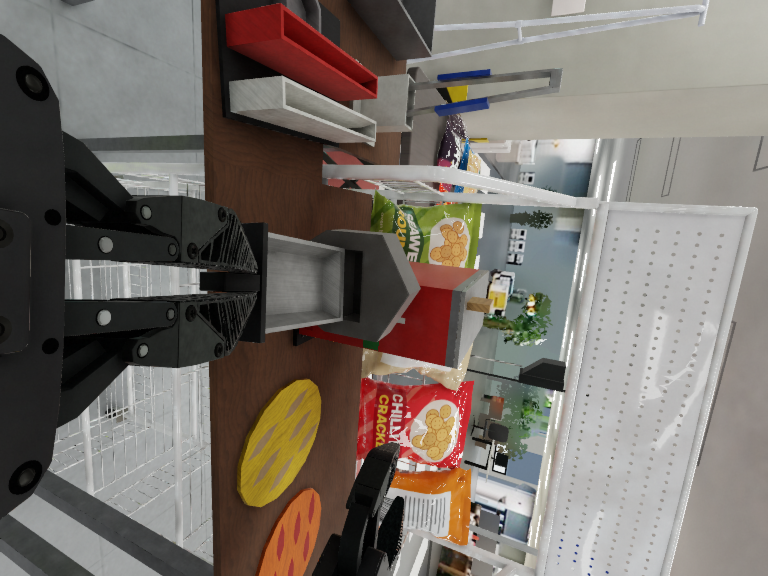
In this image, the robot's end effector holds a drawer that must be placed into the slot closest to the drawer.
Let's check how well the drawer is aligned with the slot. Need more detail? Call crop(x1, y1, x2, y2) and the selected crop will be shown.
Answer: crop(160, 120, 420, 380)
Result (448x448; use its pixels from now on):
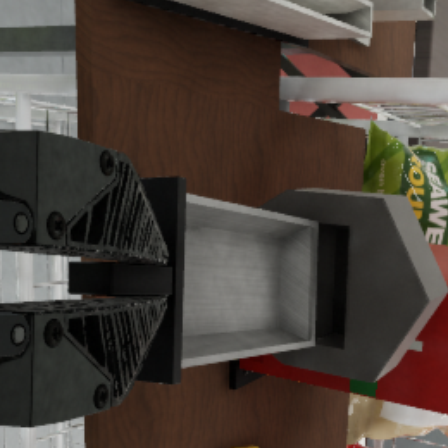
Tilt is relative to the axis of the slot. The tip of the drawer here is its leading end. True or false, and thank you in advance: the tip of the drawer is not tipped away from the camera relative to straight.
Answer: False
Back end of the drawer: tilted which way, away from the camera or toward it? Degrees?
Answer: Toward the camera, 4°
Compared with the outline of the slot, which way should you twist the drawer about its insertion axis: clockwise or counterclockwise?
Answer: Twist it clockwise.
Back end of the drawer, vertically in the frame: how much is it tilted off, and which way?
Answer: 9°, up
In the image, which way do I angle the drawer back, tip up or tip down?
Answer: Tip up
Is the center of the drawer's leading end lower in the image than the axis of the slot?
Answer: No
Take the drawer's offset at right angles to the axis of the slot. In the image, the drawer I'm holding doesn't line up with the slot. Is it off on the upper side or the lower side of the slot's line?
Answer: upper
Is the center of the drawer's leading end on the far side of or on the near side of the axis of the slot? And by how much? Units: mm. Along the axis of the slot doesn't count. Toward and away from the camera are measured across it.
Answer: 7.8 mm to the far side
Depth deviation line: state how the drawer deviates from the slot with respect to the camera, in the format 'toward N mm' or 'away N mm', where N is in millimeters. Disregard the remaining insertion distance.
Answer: away 7.8 mm
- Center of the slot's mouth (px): (329,286)
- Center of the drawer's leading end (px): (301,283)
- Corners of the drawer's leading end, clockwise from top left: (287,221), (318,221), (315,346), (284,343)
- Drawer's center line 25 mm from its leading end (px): (272,282)
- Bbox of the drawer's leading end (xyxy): [284, 221, 318, 346]
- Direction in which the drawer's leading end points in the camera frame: [0.38, 0.00, 0.92]
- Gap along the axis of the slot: 11.3 mm
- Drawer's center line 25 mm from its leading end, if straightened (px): (272,292)
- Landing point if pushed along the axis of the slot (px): (313,279)
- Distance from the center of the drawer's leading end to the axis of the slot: 9.7 mm
